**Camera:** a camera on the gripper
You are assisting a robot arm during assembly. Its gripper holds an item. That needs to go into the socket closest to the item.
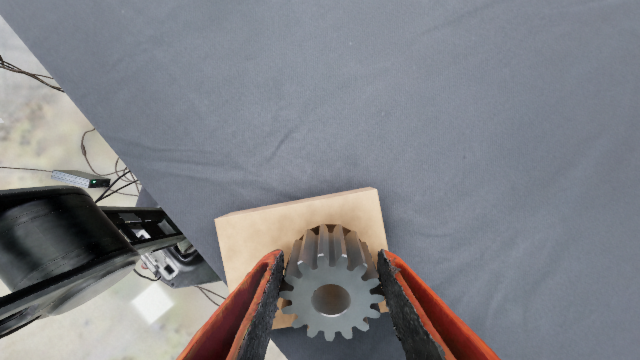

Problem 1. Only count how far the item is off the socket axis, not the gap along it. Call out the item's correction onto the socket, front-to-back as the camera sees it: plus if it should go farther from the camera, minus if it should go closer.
+5.6 mm
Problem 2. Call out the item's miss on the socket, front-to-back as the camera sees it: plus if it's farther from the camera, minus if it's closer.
-5.6 mm
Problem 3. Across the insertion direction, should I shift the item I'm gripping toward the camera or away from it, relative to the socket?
I should shift it away from the camera.
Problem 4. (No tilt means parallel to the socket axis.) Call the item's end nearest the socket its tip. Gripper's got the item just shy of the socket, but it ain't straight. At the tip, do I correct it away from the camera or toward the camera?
Away
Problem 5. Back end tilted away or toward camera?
away
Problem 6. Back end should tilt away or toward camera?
toward
